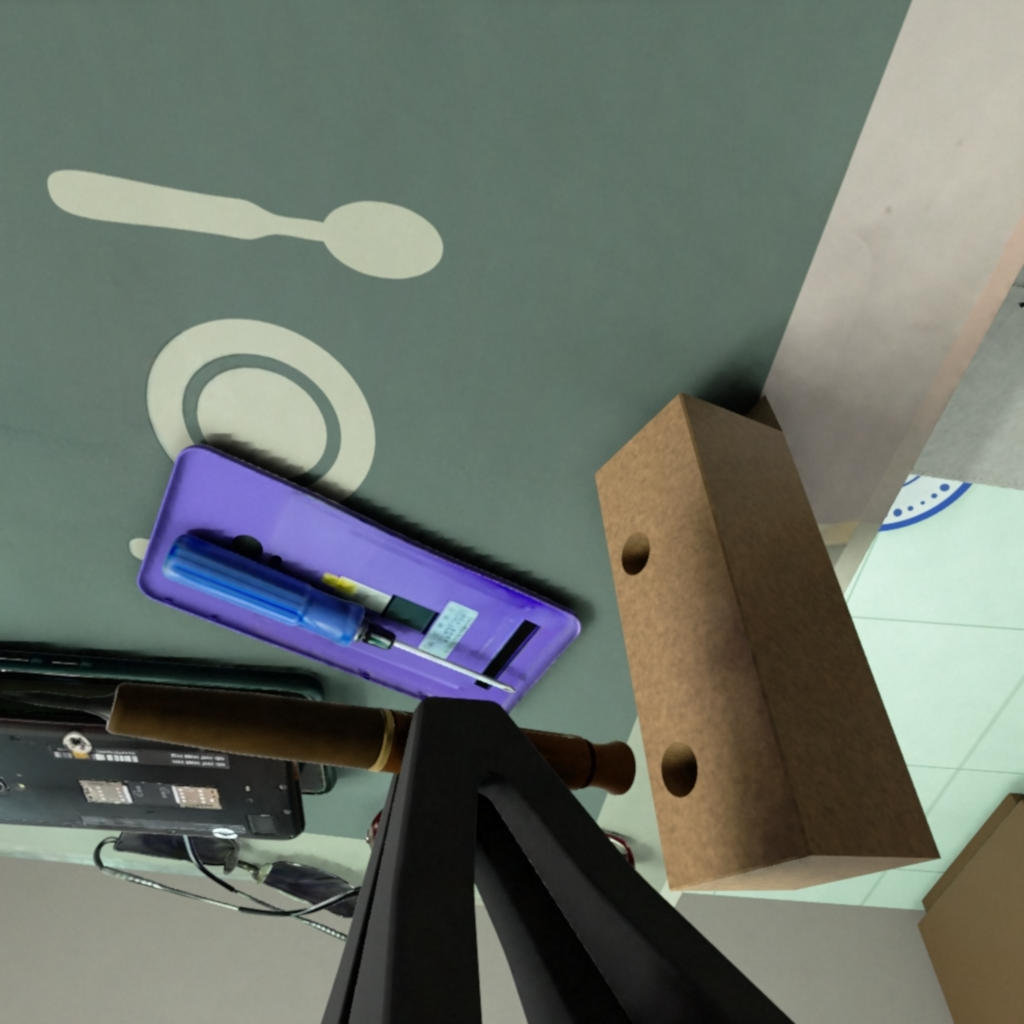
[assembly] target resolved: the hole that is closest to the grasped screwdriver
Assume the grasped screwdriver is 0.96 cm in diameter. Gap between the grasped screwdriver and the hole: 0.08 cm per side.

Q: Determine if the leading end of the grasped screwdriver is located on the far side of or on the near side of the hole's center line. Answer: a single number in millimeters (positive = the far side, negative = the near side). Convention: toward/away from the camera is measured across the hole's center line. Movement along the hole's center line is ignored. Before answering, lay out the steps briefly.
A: Leading end at [621, 768], hole at [678, 769]
Gap along the axis ≈ 22.5 mm
Pushed straight in, it lands at [711, 776]
Its miss has a component of 32.8 px to the near side
Scale that way ≈ 3.49 px/mm
Offset = 32.8 / 3.49 = 9.4 mm
Answer: -9.4

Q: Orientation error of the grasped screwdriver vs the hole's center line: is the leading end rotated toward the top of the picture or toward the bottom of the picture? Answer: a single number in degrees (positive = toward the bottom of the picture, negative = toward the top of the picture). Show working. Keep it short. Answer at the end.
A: Leading end at [621, 768]
50 mm back along its center line: [364, 737]
If it were straight, that would be at [362, 745]
The difference has a component of 8.6 px toward the top of the picture
At about 6.86 px/mm, that's 8.6 / 6.86 = 1.3 mm
Its tail end leans asin(1.3 / 50) = 1° that way, so its leading end points toward the bottom of the picture
Answer: +1

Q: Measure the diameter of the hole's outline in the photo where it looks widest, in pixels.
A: 56

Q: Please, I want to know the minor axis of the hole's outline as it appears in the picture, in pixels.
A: 36

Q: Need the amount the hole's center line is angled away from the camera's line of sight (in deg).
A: 48

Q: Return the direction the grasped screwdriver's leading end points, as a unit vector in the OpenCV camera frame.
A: [0.86, 0.25, 0.45]

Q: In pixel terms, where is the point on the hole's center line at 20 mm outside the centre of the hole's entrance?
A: [601, 762]
